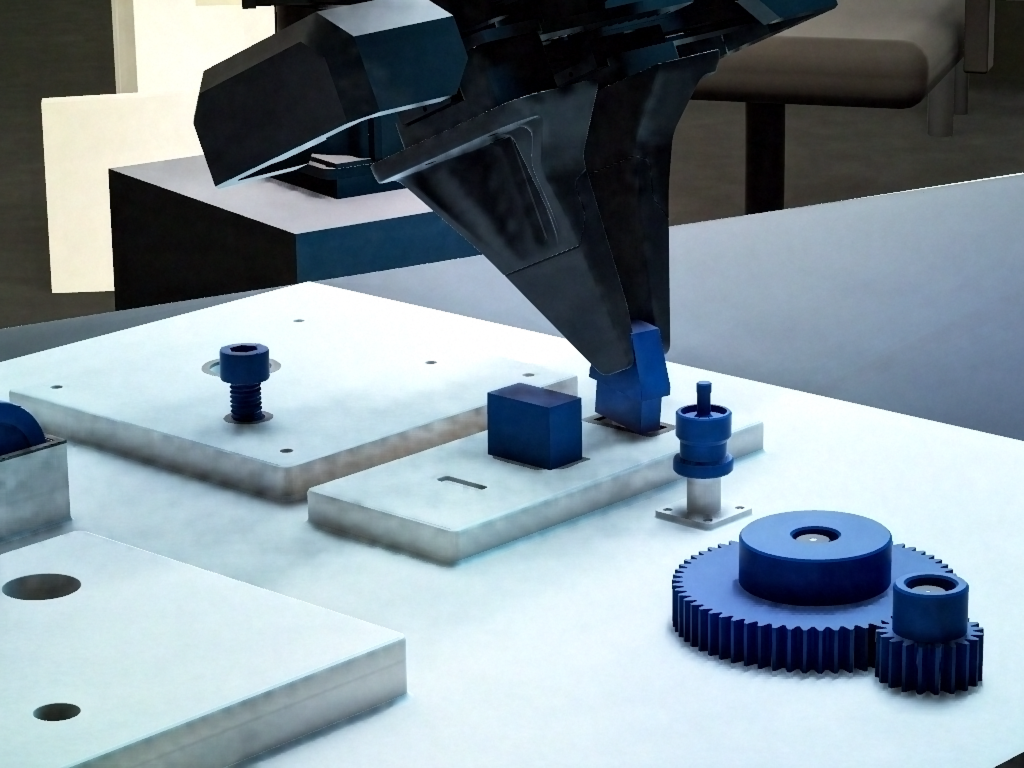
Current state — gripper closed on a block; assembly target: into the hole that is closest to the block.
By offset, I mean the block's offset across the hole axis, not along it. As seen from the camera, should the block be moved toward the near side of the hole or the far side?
far
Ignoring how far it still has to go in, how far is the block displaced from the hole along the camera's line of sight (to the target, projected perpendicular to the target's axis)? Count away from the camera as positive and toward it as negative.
-2 mm
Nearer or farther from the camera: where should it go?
farther
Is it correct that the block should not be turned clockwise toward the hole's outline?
Yes
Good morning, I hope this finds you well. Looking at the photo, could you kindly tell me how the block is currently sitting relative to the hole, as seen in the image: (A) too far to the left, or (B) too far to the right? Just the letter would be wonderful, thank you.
A
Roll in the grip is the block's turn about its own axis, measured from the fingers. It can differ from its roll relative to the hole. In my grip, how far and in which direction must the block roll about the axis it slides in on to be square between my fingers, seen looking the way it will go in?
11.0° counterclockwise
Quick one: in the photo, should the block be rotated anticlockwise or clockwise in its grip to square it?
It should be rotated anticlockwise in its grip.
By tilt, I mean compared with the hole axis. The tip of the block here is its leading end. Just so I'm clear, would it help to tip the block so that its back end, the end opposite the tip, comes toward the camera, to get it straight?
No
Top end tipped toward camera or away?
toward
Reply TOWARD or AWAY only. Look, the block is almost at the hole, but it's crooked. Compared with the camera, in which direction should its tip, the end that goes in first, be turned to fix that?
TOWARD
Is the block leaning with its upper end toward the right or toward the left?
Its upper end is leaning toward the right.
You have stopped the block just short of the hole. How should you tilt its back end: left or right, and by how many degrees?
Left, 3.5°
